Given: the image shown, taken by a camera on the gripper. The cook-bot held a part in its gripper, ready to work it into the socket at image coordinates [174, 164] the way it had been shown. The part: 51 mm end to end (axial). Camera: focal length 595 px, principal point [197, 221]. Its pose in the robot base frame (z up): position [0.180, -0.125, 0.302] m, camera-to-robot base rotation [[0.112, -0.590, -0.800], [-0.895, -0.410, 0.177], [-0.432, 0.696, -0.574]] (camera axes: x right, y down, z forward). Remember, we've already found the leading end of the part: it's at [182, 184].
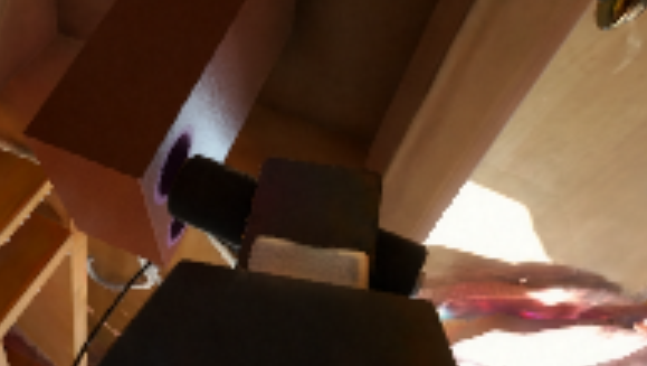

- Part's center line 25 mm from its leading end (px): [292, 227]
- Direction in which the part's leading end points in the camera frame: [-0.87, -0.36, 0.34]
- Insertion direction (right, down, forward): [-0.90, -0.36, 0.24]
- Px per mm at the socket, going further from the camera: 1.4

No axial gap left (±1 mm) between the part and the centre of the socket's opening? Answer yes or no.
No
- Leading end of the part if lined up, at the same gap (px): [197, 173]
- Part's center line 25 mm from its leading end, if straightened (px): [294, 227]
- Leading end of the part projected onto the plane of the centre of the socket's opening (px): [158, 174]

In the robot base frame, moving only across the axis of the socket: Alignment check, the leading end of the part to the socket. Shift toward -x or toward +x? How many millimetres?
4.2 mm -x

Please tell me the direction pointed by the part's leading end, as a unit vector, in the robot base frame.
[-0.15, 0.99, -0.07]

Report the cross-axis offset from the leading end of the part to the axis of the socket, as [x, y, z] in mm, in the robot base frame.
[-4.2, -0.3, -7.9]

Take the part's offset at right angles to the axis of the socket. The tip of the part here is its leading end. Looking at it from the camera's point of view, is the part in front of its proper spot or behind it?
front

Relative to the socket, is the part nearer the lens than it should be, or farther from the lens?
Nearer

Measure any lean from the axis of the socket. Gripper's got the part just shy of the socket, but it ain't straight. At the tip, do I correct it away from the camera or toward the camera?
Toward

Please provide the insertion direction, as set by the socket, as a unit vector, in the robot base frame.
[-0.08, 1.00, 0.00]
